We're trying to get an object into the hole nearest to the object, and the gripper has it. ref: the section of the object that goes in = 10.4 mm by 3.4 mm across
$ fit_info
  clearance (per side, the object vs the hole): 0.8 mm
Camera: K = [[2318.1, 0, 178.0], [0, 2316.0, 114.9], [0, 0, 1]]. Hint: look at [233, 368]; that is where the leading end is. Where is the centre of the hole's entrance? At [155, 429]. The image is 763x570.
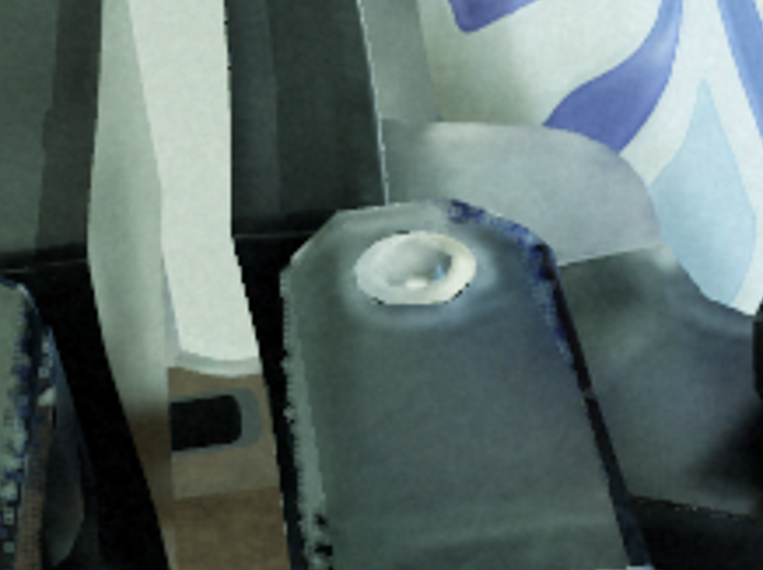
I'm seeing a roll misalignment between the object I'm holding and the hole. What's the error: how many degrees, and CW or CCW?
11° CW
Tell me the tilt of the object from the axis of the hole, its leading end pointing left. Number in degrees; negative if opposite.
1
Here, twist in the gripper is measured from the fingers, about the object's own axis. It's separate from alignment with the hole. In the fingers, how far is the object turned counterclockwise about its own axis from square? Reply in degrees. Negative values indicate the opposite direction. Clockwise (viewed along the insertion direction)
-10
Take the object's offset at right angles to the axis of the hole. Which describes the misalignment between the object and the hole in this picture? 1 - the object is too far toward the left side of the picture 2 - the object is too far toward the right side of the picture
2
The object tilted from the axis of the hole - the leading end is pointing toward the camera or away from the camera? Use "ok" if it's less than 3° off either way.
ok
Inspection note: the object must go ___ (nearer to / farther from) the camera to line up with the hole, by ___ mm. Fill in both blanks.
Farther from, 4.5 mm
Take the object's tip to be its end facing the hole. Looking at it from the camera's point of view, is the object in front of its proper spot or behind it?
front
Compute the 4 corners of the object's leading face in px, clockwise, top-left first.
[164, 353], [310, 353], [305, 383], [156, 383]
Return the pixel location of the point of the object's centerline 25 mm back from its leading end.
[182, 47]
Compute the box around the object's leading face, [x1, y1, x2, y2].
[156, 353, 310, 383]
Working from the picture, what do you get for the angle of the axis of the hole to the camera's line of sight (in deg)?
49°
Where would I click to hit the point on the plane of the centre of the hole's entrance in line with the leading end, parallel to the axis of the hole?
[249, 455]
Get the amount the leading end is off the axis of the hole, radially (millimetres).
7.4 mm
